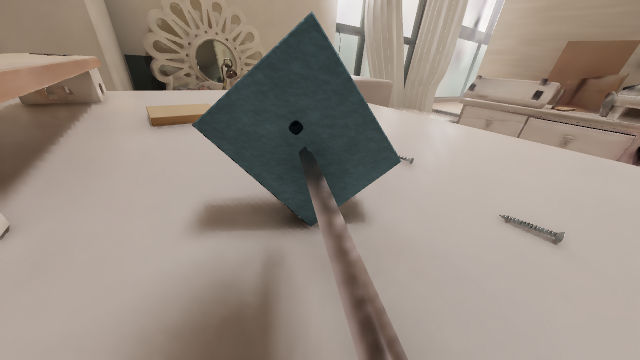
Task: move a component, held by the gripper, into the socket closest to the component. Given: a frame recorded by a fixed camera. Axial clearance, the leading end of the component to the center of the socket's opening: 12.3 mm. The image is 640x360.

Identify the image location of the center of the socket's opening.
(296, 127)
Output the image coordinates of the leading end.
(303, 148)
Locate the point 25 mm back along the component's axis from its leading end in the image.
(315, 179)
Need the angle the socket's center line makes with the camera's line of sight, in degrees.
16
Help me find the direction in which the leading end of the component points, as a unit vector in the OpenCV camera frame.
[-0.19, -0.47, 0.86]
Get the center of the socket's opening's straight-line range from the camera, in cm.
9.0 cm
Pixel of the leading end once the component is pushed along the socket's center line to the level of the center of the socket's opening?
(300, 138)
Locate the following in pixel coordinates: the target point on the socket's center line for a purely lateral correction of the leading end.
(298, 137)
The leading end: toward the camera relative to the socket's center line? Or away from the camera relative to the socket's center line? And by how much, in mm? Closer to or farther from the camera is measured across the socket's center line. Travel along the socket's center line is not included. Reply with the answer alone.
4.9 mm away
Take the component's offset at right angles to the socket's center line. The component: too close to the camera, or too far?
Too far
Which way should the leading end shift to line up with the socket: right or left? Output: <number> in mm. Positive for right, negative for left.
-0.5
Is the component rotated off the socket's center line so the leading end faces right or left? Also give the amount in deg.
1° left
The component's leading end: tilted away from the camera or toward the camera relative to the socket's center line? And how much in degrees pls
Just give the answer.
1° away
